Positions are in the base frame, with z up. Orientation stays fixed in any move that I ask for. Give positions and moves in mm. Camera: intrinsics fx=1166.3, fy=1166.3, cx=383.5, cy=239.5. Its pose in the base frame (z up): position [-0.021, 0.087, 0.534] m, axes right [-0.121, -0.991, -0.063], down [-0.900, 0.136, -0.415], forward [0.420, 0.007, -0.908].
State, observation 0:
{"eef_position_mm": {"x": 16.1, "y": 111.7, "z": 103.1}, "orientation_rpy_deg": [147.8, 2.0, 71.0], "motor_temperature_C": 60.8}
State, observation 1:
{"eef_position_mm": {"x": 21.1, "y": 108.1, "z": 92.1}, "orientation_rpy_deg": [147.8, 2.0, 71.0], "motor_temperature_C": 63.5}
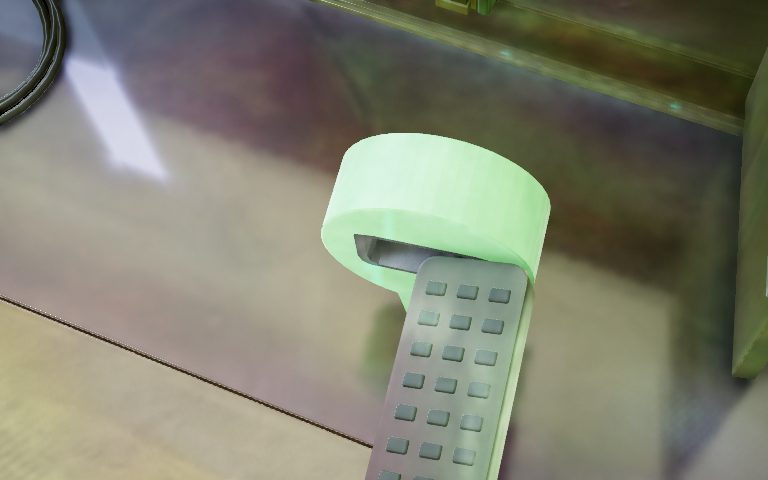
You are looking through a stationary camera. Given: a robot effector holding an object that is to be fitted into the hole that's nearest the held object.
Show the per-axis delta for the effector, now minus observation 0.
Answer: {"x": 5.0, "y": -3.6, "z": -11.0}
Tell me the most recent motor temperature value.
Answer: 63.5 C
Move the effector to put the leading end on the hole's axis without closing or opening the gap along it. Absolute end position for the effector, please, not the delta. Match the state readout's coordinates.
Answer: {"x": 29.6, "y": 129.7, "z": 83.0}
